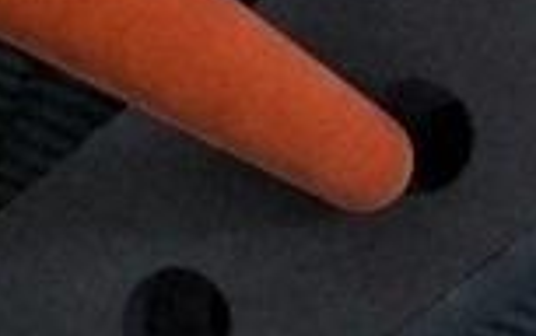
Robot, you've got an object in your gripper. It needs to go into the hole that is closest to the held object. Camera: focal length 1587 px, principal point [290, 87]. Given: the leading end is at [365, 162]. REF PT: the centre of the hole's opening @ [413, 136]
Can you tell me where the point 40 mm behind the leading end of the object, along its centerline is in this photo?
[181, 48]

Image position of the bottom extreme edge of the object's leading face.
[364, 213]

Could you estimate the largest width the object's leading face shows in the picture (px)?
103 px

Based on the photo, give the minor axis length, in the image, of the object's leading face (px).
97 px

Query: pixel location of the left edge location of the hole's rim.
[356, 137]

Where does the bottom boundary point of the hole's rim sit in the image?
[414, 195]

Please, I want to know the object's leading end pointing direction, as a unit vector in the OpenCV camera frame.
[0.31, 0.21, 0.93]

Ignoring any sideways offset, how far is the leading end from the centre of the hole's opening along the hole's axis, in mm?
Unclear when looking along the axis: probably 0 to 6 mm. A look from the side would settle it.

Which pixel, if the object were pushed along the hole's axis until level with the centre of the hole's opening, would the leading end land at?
[373, 163]

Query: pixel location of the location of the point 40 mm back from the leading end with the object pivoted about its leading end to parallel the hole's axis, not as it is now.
[219, 134]

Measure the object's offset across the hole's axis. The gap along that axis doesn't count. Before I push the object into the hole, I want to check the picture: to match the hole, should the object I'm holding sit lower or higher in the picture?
higher

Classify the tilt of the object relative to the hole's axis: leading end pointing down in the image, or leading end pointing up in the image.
down

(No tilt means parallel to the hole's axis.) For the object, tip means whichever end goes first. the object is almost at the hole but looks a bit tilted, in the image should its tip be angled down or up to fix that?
its tip should be angled up.

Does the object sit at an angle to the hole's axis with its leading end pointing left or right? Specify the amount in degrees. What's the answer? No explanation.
right, 3 degrees

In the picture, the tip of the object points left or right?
right
